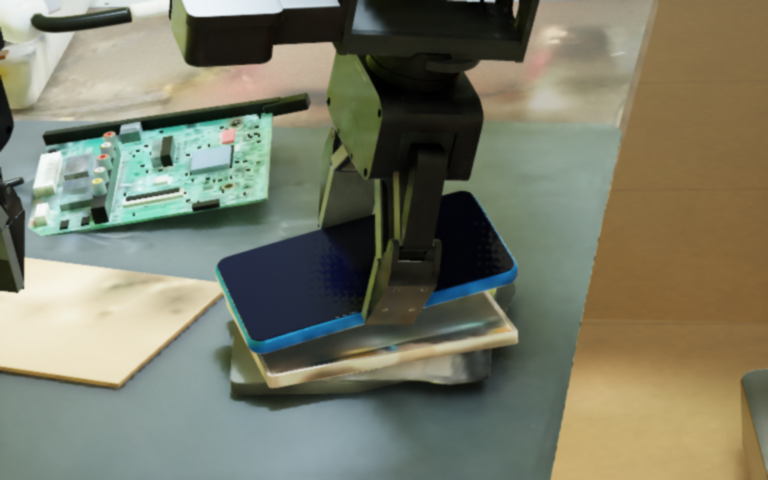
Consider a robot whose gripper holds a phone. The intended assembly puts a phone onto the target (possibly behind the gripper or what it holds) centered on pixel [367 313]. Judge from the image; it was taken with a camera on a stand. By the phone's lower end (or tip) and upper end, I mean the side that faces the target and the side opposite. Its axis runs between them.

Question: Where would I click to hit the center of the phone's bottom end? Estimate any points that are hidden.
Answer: (365, 276)
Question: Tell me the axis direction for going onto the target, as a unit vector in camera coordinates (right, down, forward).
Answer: [0.07, 0.91, 0.40]
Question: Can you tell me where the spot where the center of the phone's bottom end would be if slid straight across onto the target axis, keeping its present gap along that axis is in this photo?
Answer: (364, 275)
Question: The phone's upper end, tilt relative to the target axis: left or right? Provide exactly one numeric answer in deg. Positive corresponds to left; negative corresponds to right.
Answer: +3
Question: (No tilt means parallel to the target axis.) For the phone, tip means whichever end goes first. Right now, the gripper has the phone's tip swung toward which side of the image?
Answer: Right
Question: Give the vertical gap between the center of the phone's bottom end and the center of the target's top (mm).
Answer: 22.4
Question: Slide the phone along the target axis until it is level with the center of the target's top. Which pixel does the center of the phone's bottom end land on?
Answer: (368, 315)
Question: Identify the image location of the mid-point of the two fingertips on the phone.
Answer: (361, 287)
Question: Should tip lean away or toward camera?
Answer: toward
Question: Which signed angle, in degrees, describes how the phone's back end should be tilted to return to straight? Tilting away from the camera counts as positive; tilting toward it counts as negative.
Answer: +13°
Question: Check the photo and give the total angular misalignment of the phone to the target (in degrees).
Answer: 14
